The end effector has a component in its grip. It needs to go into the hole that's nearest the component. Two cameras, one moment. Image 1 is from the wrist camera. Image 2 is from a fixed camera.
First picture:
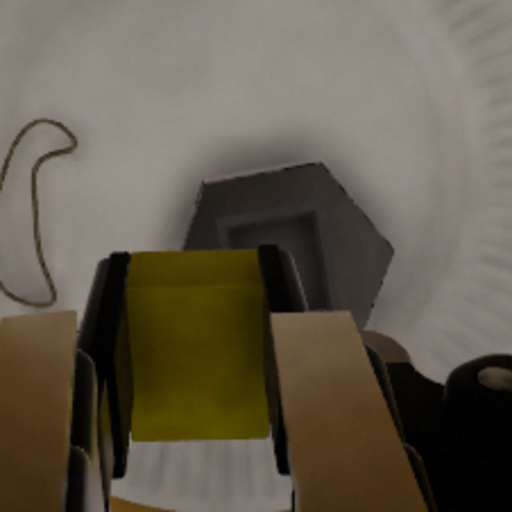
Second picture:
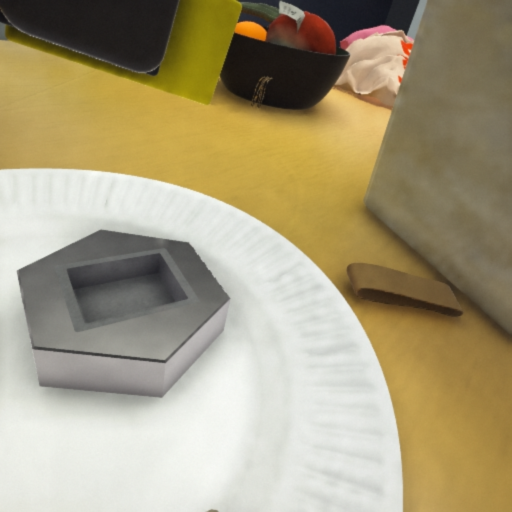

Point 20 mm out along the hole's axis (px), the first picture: [288, 286]
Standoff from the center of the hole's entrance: 79 mm
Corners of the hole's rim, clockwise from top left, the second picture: [65, 268], [160, 252], [188, 298], [84, 323]
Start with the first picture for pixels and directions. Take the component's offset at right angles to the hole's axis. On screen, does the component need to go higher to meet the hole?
No
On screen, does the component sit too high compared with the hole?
Yes
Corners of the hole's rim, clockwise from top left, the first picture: [225, 227], [315, 210], [333, 316], [245, 332]
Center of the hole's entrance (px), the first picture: [280, 272]
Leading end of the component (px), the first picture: [197, 322]
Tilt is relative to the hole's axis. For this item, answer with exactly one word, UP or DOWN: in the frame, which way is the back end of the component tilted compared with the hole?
DOWN
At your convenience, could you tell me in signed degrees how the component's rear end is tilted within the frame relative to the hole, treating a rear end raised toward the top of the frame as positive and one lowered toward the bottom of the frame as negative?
-12°
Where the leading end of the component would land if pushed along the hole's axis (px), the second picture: [115, 343]
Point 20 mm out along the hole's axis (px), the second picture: [127, 237]
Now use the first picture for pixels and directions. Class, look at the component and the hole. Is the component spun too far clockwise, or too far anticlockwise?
clockwise
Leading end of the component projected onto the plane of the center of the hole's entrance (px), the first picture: [195, 252]
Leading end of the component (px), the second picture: [112, 59]
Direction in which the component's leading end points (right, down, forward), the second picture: [-0.38, 0.80, 0.47]
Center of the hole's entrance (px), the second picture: [127, 283]
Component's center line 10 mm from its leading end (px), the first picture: [197, 347]
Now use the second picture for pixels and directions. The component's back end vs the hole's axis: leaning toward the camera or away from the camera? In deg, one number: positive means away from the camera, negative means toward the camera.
1
